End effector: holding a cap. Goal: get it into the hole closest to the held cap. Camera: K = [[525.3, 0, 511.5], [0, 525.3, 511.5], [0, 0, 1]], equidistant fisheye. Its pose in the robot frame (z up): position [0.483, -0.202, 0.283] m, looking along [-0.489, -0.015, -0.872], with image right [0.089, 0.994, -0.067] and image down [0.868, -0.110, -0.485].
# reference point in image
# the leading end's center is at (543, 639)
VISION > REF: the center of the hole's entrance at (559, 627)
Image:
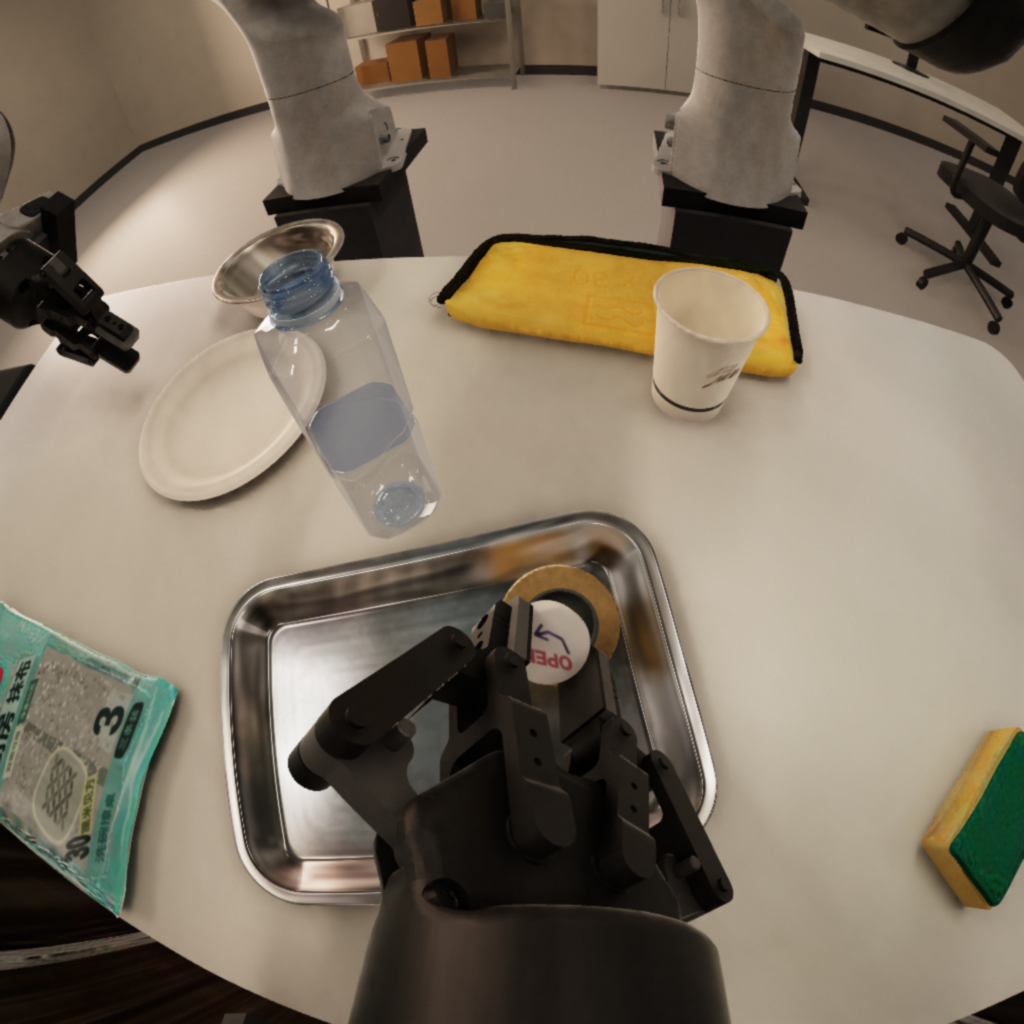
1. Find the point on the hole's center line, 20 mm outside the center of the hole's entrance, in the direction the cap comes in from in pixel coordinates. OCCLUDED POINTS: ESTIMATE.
(562, 634)

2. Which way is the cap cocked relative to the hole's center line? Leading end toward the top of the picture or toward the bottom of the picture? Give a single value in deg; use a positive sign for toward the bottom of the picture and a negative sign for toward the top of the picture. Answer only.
-6.3

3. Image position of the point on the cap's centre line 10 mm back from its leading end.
(550, 646)

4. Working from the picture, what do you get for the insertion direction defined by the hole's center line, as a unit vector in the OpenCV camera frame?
[0.02, 0.06, 1.00]

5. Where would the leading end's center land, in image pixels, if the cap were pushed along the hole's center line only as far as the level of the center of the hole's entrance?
(540, 625)

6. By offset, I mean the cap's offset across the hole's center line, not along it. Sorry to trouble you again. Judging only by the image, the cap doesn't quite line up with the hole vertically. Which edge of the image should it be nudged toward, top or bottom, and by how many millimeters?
Bottom, 0.8 mm

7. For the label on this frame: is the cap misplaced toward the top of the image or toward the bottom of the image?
Top

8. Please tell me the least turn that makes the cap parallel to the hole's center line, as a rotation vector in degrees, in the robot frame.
[11, -8, -5]

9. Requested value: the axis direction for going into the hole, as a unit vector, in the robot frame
[-0.43, 0.00, -0.90]

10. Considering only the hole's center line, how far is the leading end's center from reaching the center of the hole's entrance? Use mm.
Unclear when looking along the axis: probably 16 to 41 mm. A look from the side would settle it.

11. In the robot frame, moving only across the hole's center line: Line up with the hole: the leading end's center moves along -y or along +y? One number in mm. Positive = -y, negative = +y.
-8.6

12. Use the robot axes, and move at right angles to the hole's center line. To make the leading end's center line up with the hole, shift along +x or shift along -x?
+x

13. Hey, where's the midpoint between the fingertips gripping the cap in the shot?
(546, 650)

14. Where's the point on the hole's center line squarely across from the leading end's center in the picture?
(565, 640)

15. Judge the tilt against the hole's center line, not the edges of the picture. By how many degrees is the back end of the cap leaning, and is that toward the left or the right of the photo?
13.4°, toward the right.
